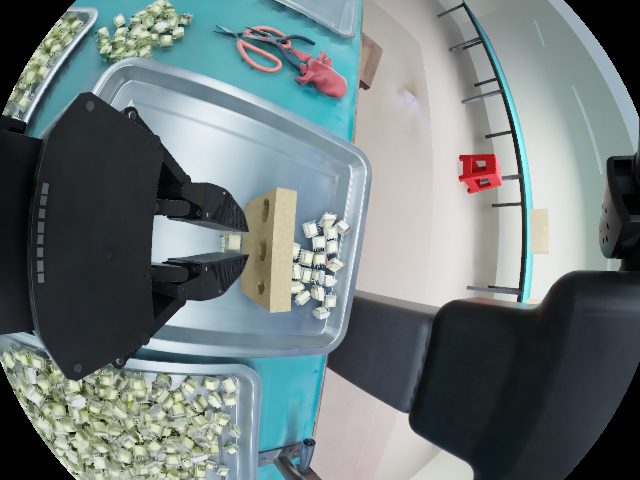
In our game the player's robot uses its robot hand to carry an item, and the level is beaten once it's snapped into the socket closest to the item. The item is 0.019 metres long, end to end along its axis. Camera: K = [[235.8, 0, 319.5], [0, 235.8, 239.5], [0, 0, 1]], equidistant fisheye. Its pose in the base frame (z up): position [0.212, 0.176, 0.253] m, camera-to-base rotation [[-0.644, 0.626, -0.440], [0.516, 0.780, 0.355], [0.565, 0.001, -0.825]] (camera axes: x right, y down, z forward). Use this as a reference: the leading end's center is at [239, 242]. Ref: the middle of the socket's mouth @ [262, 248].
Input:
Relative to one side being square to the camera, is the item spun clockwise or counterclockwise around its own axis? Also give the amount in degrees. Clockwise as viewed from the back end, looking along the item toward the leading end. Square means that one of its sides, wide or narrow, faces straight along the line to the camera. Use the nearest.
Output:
0°
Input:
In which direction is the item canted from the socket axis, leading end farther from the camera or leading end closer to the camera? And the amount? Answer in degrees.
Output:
8° farther
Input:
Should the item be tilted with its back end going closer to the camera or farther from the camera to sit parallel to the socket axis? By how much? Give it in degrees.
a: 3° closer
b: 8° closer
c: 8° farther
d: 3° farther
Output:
c
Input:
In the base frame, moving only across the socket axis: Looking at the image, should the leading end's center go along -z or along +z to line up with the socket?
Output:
+z
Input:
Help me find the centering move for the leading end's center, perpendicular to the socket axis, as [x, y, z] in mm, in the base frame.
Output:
[2.4, 2.7, 7.9]
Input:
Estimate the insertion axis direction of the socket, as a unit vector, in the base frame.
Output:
[-0.74, 0.68, 0.00]
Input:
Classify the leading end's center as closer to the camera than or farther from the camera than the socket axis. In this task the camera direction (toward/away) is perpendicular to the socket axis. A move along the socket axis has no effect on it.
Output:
farther
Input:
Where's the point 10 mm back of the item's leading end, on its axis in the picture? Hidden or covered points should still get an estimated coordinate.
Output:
[228, 242]
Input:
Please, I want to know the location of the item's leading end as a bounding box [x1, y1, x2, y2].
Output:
[237, 232, 241, 253]
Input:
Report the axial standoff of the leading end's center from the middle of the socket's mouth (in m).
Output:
0.0181
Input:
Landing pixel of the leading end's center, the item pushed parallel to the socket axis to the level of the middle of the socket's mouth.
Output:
[259, 244]
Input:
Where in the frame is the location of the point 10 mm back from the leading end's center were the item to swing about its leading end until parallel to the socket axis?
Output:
[228, 242]
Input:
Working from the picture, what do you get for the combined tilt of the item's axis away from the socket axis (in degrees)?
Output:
8
